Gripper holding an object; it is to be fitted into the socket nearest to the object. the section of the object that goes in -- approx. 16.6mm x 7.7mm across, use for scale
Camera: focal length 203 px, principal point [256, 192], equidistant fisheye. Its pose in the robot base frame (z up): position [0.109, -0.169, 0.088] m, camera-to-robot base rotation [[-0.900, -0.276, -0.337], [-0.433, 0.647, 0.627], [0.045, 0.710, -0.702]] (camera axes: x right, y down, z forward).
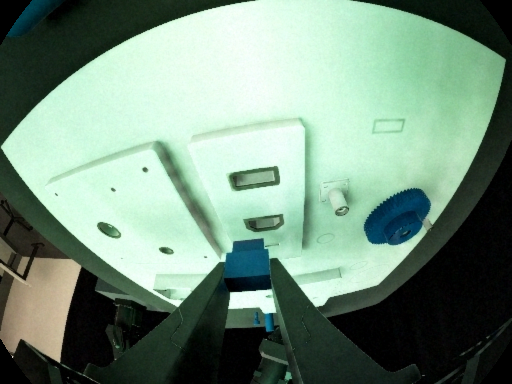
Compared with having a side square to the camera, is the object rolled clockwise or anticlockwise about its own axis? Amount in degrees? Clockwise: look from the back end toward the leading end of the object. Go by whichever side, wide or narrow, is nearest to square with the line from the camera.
11° anticlockwise

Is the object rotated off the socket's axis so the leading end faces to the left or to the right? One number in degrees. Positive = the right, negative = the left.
+2

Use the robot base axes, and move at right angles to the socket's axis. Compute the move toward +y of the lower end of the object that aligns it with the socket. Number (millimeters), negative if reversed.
-1.1

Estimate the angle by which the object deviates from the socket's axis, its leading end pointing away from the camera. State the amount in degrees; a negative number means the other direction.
+17

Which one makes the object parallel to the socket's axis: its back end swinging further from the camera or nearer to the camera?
further

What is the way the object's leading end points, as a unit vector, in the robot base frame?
[-0.16, 0.25, -0.96]

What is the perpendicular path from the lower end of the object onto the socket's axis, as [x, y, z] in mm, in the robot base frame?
[-9.9, -1.1, 0.0]

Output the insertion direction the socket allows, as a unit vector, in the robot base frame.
[0.00, 0.00, -1.00]

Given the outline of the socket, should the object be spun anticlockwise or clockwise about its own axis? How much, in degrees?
1° clockwise

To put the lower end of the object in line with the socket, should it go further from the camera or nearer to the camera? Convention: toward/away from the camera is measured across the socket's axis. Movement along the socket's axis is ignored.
further

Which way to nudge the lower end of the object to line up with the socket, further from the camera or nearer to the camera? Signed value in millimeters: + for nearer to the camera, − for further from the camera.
-3.7
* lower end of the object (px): [249, 244]
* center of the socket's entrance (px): [264, 224]
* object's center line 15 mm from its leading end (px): [248, 265]
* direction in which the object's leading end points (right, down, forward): [-0.01, -0.47, 0.88]
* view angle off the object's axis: 43°
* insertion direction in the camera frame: [-0.05, -0.71, 0.70]
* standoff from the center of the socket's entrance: 16.1 mm
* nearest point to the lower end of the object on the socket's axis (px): [266, 247]
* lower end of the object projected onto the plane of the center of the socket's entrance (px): [248, 221]
